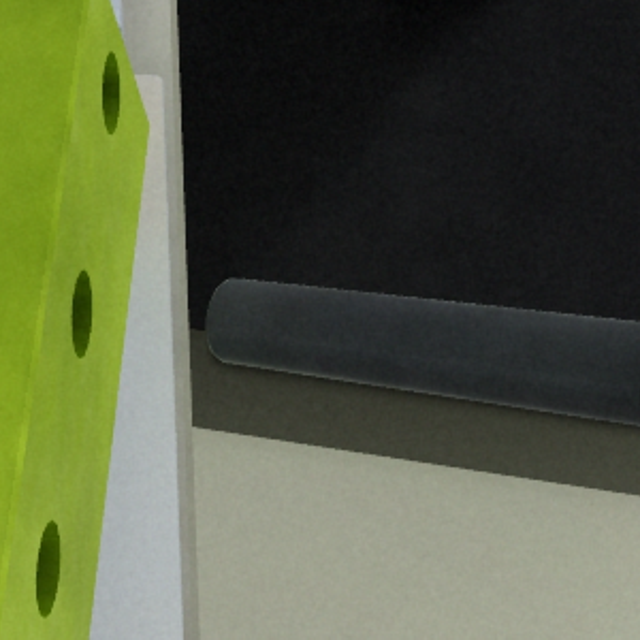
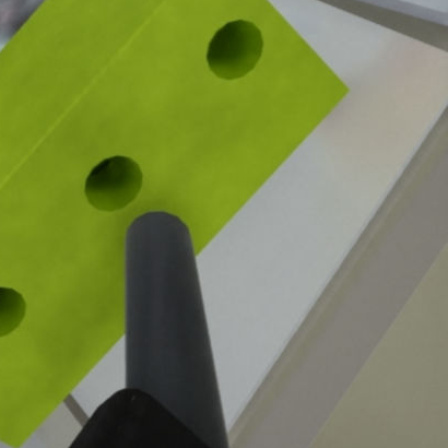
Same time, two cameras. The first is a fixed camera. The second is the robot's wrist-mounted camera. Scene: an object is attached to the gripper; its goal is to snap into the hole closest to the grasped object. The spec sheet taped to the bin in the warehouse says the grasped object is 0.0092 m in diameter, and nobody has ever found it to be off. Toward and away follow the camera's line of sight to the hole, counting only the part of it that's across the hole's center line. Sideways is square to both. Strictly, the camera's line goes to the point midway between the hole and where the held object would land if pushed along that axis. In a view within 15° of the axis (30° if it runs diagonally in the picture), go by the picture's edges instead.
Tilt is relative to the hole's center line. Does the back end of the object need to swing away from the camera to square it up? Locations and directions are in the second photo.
Yes
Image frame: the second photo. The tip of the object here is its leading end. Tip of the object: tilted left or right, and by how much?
Right by 16°
